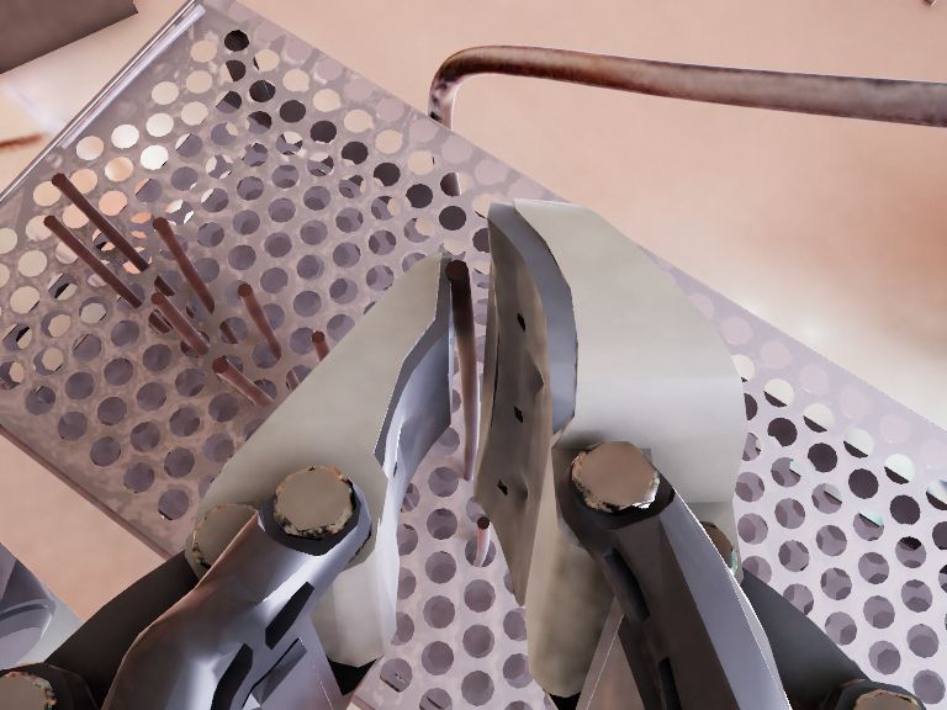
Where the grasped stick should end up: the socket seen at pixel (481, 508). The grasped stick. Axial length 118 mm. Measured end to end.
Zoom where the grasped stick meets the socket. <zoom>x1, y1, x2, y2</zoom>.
<zoom>410, 410, 550, 550</zoom>
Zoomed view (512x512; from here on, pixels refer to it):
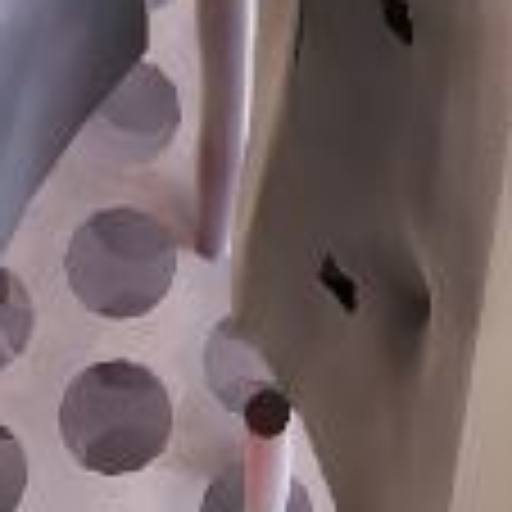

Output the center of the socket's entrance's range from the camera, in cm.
22.3 cm

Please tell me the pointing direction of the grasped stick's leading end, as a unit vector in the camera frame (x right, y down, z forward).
[0.01, 0.36, 0.93]

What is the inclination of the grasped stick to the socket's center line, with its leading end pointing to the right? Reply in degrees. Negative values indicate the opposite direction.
0.8

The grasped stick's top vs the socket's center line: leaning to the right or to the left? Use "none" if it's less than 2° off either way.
none

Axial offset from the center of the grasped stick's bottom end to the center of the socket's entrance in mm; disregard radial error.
Can't tell exactly when looking along the axis: probably 0 to 10 mm. A side view would help.

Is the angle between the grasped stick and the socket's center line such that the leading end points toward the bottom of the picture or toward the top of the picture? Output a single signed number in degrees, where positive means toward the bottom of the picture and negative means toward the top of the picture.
3.4

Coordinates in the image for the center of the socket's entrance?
(259, 360)

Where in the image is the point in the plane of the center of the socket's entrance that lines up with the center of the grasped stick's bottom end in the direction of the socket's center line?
(212, 243)

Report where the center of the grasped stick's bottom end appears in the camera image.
(212, 241)

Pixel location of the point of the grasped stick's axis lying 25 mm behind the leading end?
(207, 151)

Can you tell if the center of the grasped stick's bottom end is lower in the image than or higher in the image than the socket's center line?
higher

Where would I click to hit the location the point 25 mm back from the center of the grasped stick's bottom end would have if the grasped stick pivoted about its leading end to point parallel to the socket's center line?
(213, 173)
